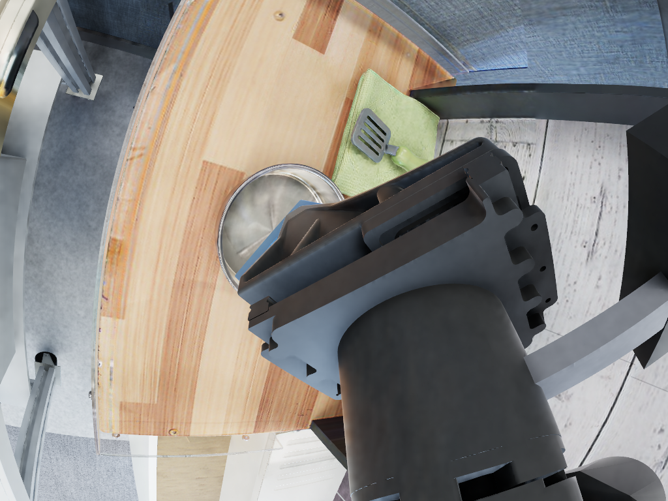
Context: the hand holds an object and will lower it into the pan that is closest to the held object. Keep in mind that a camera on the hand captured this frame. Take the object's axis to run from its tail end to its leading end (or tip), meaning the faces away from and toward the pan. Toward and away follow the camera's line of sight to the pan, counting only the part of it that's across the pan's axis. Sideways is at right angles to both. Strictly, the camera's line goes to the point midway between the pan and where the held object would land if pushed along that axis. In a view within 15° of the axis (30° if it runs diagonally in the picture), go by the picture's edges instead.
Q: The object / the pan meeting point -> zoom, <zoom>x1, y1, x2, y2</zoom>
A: <zoom>60, 120, 340, 400</zoom>
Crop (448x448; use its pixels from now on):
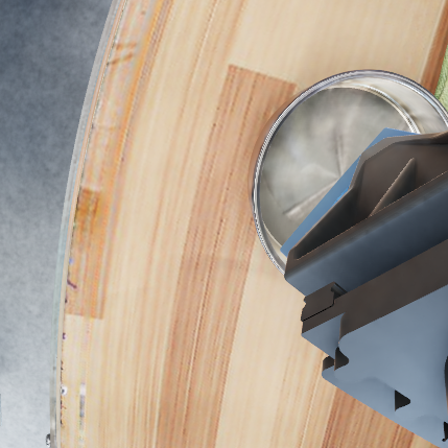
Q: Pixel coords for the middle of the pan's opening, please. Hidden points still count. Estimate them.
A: [369, 190]
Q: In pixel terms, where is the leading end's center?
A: [357, 211]
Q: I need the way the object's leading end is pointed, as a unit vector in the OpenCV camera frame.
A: [-0.56, -0.22, 0.80]
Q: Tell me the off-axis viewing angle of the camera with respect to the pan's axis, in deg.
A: 28°
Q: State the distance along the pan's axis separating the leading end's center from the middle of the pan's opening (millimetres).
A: 17.5 mm
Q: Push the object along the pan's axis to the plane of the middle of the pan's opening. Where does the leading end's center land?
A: [339, 201]
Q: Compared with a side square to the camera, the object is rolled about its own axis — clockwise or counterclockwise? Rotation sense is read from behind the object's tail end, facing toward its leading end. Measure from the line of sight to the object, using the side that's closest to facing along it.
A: clockwise
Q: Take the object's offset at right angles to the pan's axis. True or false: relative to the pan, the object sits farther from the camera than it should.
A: False
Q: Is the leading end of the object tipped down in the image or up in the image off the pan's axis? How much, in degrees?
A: down, 1°
